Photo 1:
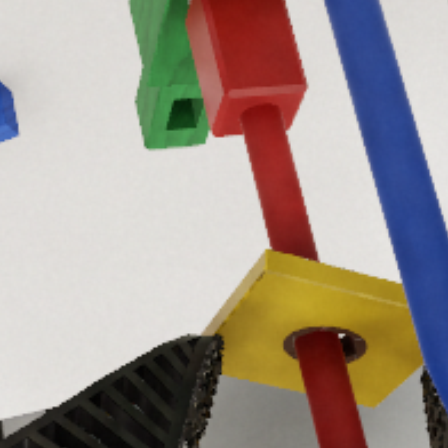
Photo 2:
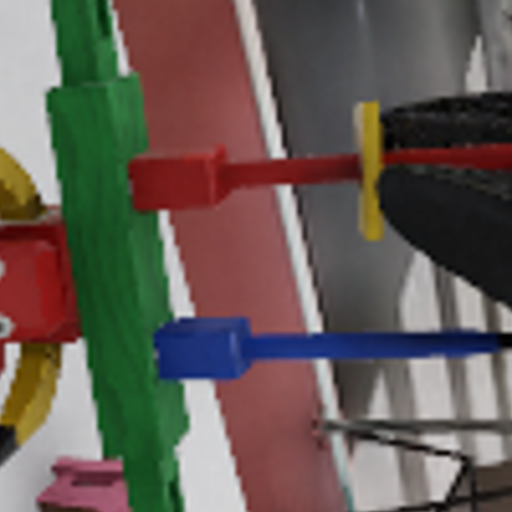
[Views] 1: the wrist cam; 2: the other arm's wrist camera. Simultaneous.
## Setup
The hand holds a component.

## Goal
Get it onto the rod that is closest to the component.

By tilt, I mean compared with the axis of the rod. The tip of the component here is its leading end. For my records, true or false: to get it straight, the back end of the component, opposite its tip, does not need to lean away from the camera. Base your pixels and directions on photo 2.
True
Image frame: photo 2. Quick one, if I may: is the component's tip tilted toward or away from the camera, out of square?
Toward
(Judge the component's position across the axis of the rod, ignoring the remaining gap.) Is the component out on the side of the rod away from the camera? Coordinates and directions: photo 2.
No
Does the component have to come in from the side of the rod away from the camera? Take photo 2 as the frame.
No
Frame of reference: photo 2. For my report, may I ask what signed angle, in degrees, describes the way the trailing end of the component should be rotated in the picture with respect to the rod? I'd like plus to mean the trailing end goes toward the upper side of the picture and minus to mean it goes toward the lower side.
+2°
